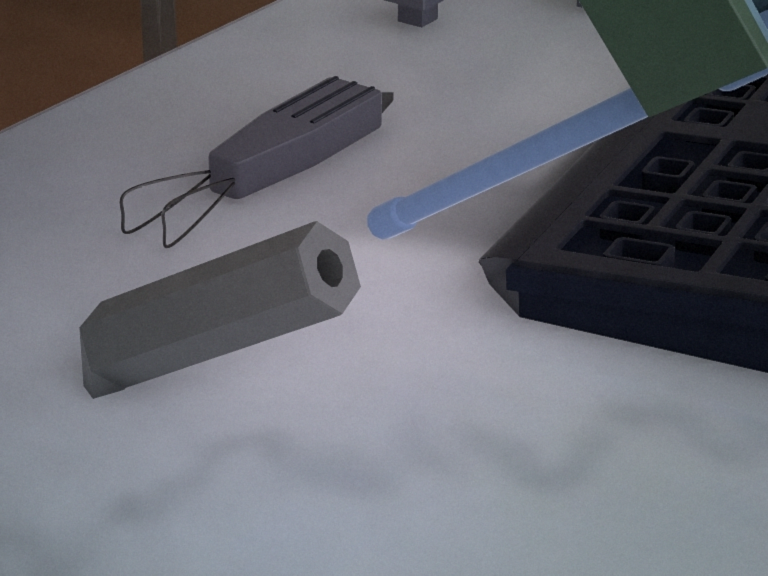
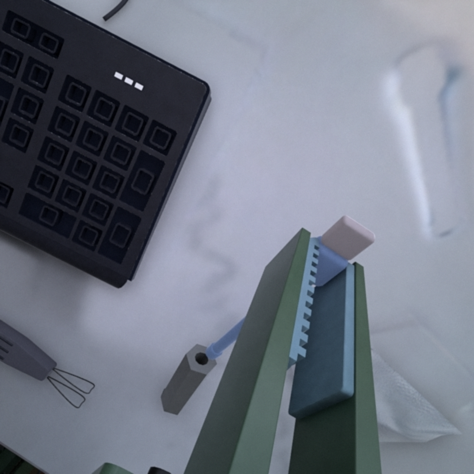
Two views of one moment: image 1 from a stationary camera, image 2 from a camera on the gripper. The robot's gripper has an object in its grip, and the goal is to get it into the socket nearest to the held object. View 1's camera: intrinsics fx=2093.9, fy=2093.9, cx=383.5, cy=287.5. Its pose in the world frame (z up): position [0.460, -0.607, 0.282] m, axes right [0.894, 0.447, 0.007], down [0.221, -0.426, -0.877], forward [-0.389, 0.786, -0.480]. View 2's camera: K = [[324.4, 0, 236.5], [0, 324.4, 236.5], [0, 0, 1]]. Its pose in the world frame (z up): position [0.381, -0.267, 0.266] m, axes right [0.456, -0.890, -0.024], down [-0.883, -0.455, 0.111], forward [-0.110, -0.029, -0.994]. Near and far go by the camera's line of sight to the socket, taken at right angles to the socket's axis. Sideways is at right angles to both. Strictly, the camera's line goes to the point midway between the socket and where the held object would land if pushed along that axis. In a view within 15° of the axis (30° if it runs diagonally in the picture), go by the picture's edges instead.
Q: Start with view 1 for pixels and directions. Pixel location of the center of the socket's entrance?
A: (330, 267)
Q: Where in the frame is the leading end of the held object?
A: (379, 224)
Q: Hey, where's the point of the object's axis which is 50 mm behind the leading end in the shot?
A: (566, 127)
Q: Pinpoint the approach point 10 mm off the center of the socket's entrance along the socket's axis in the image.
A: (368, 253)
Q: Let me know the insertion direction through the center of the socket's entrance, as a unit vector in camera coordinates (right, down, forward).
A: [-0.77, 0.26, 0.58]
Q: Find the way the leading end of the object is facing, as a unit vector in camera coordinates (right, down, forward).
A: [-0.66, 0.32, 0.68]
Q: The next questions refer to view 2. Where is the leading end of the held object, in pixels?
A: (211, 353)
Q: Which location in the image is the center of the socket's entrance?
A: (201, 358)
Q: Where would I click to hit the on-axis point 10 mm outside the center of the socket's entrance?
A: (207, 350)
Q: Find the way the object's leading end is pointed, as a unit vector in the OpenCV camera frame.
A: [-0.44, 0.57, 0.69]
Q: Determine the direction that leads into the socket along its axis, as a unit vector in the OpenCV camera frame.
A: [-0.38, 0.70, 0.61]
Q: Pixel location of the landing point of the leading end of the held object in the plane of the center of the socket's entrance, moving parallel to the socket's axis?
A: (201, 367)
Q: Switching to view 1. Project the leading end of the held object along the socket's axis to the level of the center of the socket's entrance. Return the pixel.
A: (313, 248)
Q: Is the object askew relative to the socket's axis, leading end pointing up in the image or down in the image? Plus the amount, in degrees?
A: Down, 5.3°
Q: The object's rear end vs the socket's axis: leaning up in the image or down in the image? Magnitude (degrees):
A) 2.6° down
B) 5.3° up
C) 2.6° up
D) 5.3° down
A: B
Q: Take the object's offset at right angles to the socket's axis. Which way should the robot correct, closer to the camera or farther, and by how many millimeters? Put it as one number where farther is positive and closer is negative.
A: +3.0 mm
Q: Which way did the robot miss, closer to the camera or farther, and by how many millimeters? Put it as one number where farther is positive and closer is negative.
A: -3.0 mm
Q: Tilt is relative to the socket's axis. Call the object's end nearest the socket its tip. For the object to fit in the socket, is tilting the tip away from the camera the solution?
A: No
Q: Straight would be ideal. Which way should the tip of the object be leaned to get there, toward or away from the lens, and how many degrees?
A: Toward the lens, 7.7°
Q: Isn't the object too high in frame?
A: Yes
